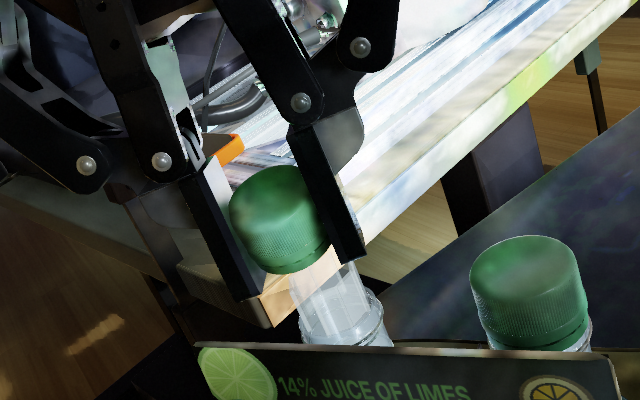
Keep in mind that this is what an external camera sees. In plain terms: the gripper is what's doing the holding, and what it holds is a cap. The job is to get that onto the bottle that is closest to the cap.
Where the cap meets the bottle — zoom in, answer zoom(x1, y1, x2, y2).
zoom(270, 150, 450, 330)
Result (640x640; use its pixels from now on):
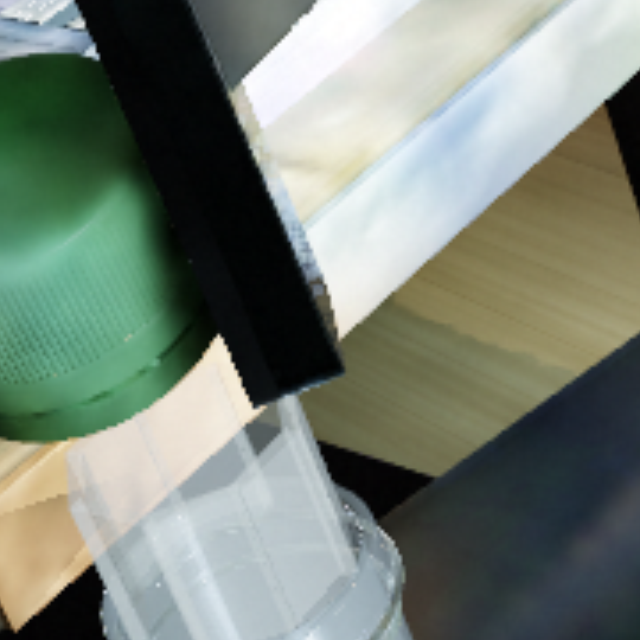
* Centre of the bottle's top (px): [180, 441]
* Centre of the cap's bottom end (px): [85, 321]
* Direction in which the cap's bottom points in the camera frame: [0.35, 0.68, 0.64]
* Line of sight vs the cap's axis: 48 degrees
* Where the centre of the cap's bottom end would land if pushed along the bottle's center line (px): [130, 421]
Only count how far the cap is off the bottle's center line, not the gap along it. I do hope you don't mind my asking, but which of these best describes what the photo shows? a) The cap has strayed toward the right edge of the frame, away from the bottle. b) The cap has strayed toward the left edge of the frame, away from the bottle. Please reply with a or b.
b
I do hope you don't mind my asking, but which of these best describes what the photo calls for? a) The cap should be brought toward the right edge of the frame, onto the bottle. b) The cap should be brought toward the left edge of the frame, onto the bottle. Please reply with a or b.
a
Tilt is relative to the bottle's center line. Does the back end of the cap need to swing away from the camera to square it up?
Yes
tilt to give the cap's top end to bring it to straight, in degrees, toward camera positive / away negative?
-13°
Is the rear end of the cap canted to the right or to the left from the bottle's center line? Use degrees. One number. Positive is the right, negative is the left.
-5
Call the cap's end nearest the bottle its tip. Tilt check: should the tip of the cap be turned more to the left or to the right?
left
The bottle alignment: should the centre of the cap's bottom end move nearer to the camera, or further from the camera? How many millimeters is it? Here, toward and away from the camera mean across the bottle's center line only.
Nearer, 5.7 mm
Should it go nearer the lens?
Yes
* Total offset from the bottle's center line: 6.5 mm
